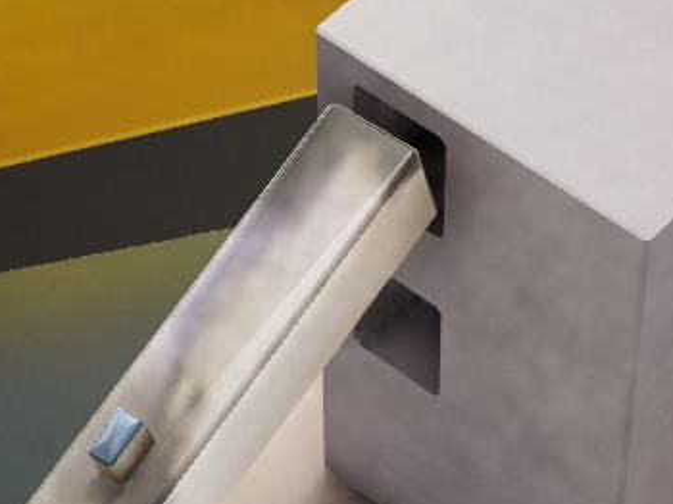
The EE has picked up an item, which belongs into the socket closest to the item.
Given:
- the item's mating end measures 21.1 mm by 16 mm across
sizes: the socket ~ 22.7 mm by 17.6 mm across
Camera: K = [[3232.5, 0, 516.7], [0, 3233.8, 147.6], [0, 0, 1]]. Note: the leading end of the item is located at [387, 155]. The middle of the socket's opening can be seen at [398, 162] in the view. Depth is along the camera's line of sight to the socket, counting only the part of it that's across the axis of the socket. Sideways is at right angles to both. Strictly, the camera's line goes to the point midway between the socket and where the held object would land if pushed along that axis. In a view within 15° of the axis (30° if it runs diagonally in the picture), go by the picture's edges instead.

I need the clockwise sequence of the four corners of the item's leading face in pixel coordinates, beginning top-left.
[331, 97], [421, 150], [441, 211], [354, 160]
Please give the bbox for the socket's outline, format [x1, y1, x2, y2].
[352, 81, 446, 241]
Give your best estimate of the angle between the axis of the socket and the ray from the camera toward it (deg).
60 deg
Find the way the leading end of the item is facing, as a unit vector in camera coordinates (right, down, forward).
[0.56, -0.77, 0.30]
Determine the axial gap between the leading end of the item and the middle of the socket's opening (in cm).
0.4 cm
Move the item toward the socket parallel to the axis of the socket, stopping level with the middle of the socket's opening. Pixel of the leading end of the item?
[402, 141]
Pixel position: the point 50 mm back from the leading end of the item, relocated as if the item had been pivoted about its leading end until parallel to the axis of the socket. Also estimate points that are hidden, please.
[149, 365]
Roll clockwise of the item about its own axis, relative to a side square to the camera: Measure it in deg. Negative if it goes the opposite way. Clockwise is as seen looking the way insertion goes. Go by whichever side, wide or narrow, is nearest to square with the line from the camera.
-22
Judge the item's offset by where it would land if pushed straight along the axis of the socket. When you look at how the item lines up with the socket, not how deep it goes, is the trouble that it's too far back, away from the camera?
No
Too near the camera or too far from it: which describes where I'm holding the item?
Too near the camera.
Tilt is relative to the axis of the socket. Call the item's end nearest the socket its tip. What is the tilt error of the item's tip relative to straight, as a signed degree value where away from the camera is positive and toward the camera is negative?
-14°
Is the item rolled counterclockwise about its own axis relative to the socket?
no
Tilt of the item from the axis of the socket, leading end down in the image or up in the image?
up
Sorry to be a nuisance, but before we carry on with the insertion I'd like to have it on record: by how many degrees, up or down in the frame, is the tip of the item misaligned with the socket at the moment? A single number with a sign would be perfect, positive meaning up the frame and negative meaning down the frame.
+11°
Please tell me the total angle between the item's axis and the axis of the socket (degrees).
18 deg
